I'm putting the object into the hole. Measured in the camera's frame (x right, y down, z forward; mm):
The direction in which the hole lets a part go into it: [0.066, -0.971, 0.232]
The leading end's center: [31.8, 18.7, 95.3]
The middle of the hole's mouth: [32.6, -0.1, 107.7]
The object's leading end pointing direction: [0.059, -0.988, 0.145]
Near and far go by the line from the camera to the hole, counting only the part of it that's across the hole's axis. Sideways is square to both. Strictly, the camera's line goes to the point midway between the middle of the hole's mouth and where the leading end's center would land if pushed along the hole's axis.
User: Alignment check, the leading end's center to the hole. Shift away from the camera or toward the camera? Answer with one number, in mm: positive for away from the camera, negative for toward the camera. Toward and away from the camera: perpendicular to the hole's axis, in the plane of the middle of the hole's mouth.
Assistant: 7
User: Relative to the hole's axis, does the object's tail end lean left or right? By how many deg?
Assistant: left, 1°
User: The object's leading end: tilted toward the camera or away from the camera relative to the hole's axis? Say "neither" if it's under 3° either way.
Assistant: toward
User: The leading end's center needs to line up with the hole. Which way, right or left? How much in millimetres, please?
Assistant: left, 3 mm
